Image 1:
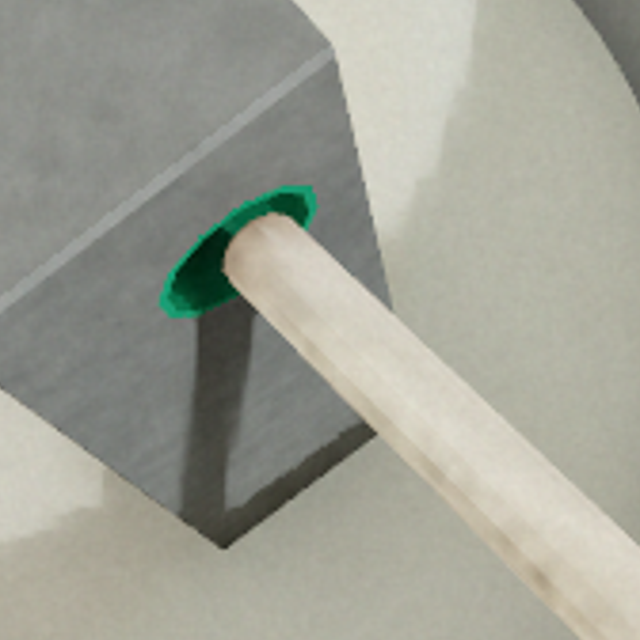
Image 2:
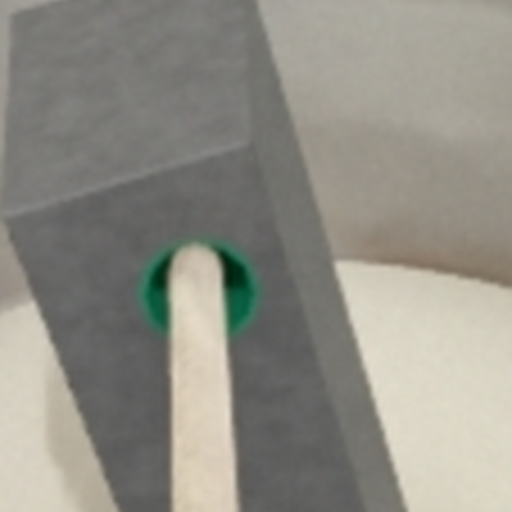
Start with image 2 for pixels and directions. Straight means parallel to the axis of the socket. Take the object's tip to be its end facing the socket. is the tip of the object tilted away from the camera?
yes

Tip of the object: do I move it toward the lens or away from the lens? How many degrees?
Toward the lens, 15°

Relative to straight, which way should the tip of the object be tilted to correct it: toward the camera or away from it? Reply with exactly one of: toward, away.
toward

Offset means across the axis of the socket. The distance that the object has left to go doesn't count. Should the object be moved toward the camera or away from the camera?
away from the camera

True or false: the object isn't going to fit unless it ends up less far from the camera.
False
